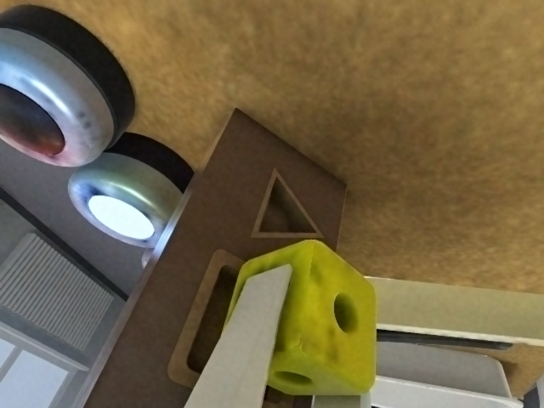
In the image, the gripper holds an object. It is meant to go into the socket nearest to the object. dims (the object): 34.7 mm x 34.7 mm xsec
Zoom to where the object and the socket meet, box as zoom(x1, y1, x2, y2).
zoom(100, 98, 410, 408)
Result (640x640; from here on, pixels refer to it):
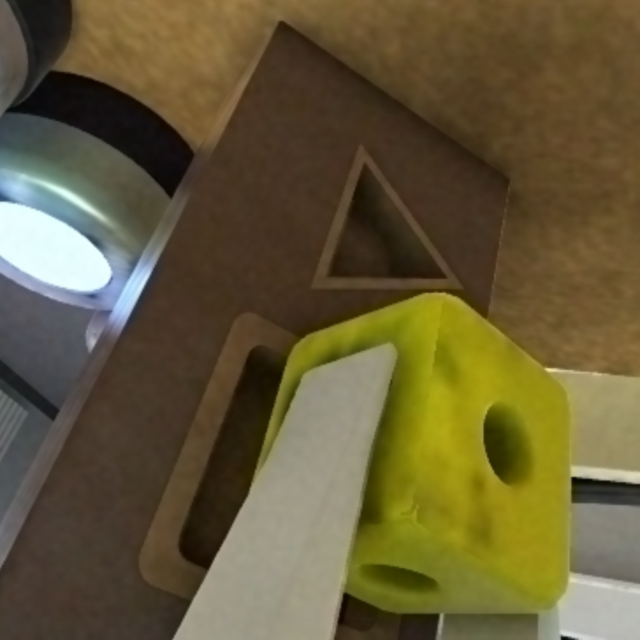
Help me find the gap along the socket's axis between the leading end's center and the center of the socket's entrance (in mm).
8 mm
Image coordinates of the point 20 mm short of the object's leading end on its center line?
(428, 457)
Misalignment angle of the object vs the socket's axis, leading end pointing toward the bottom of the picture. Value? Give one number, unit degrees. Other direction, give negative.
-5
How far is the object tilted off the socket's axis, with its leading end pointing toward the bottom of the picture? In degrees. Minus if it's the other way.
-5
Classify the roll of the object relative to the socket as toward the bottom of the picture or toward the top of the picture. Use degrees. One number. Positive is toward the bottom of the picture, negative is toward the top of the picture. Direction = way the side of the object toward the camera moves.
1
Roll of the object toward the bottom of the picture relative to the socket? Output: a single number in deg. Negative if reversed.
1
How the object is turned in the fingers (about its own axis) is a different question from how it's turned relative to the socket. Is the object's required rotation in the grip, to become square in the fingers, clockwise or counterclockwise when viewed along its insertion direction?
Clockwise
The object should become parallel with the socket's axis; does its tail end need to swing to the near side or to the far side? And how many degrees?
Near side, 11°
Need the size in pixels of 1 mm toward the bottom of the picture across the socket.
6.0
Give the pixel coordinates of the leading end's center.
(337, 473)
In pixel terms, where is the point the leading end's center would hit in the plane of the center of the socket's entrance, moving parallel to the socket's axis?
(312, 480)
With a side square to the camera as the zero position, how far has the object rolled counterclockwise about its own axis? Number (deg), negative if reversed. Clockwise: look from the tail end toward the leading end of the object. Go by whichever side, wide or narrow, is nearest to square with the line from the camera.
-29
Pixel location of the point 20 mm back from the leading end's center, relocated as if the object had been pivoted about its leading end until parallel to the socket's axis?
(407, 451)
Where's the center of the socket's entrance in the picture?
(311, 482)
